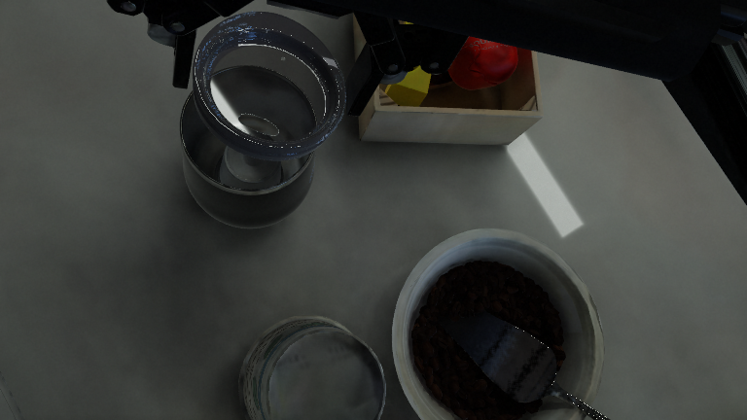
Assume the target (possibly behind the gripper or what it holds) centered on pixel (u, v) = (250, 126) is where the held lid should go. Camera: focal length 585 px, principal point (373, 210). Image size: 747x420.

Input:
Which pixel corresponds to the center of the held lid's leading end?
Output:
(267, 100)
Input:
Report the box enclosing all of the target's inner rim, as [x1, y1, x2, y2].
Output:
[182, 68, 315, 189]
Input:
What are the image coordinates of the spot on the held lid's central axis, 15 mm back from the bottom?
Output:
(273, 82)
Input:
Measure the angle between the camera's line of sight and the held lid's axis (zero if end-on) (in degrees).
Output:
38 degrees
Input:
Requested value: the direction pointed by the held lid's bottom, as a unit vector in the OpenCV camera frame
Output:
[-0.36, 0.42, 0.83]
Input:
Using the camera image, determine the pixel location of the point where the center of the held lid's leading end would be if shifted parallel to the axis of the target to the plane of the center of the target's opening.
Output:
(264, 129)
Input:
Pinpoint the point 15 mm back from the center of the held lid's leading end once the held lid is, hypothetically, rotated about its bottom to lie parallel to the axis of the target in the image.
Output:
(268, 87)
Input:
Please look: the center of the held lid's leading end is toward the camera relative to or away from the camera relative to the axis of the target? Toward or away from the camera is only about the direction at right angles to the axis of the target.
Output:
toward
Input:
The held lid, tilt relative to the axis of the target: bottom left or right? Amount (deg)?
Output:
left, 10 degrees
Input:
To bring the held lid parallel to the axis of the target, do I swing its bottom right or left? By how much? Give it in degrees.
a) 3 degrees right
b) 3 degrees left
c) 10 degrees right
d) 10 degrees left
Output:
c
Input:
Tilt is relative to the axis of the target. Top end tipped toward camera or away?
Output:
away
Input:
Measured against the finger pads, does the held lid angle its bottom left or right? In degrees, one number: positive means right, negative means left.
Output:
0
